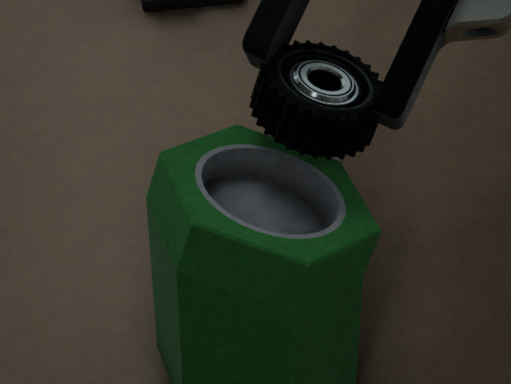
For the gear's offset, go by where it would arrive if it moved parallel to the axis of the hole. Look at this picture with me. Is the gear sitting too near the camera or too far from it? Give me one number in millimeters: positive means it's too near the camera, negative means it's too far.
-17.4 mm

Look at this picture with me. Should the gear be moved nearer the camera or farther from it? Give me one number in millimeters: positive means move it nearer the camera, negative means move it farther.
+17.4 mm

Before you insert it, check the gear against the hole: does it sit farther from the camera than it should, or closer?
Farther

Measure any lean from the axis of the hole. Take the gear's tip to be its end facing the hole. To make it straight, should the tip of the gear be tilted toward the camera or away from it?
The tip should be tilted 7° toward the camera.

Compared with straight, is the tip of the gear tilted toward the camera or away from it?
The tip is tilted 7° away from the camera.

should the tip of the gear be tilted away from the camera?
no

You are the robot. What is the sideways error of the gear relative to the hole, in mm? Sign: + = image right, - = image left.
+3.2 mm
